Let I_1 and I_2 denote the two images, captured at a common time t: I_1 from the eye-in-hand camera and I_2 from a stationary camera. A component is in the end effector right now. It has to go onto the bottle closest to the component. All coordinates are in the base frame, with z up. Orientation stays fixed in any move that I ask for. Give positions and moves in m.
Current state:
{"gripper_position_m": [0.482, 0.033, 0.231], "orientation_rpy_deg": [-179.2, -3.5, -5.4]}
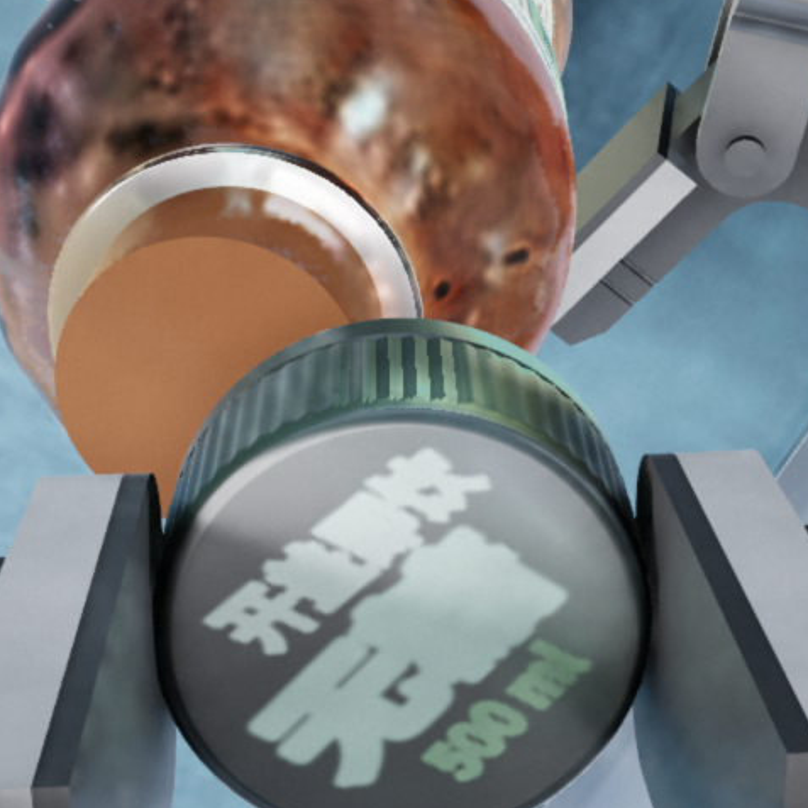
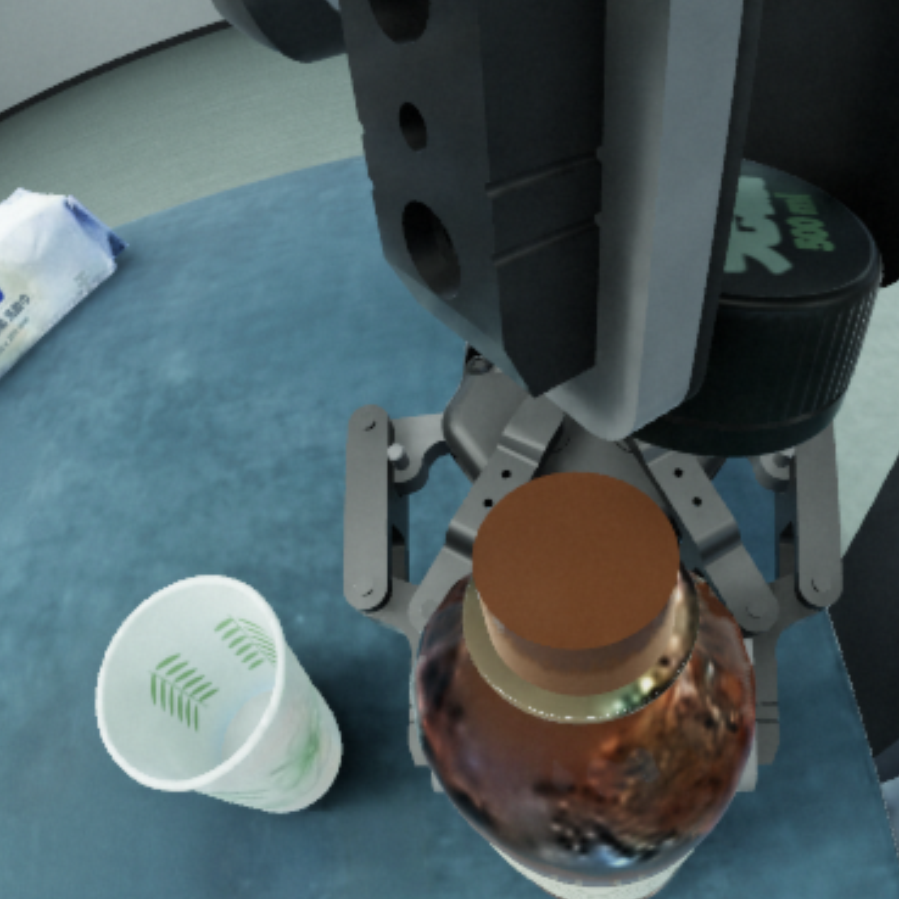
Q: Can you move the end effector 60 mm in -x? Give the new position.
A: [0.422, 0.033, 0.231]
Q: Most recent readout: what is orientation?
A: [-179.2, -3.5, -5.4]
